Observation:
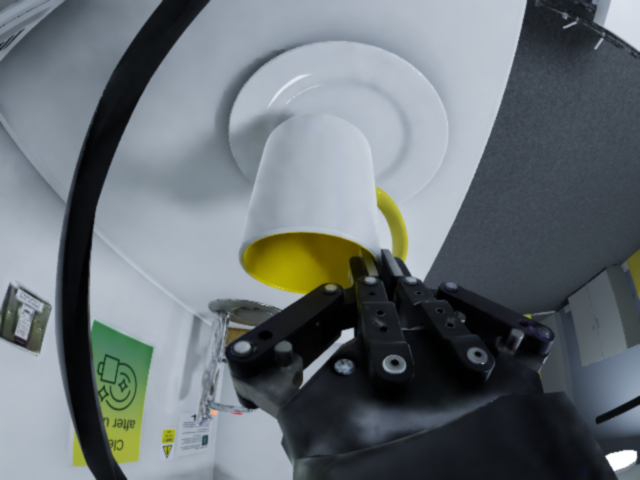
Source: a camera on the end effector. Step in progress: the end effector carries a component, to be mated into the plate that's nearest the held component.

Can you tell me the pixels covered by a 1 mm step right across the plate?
1.2
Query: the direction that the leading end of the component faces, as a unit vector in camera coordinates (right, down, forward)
[0.05, -0.85, 0.53]
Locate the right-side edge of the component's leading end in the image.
(369, 159)
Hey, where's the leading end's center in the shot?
(317, 156)
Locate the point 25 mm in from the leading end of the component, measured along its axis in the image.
(315, 179)
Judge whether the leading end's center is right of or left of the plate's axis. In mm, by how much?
16 mm left
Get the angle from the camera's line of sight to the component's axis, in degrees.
41
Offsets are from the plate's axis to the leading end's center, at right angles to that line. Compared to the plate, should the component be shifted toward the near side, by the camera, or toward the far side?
Toward the far side, 8 mm.
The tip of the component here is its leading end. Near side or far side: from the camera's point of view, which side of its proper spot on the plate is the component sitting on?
Near side
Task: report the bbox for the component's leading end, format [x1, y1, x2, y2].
[265, 112, 370, 191]
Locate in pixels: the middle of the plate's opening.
(338, 150)
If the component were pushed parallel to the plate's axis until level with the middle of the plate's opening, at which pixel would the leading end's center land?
(319, 141)
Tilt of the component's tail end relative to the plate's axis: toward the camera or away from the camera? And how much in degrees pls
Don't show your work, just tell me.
1° away
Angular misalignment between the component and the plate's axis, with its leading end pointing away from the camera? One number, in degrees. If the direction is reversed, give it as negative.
-1
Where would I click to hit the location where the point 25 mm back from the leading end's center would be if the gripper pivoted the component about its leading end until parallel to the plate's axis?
(315, 179)
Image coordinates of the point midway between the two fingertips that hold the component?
(371, 263)
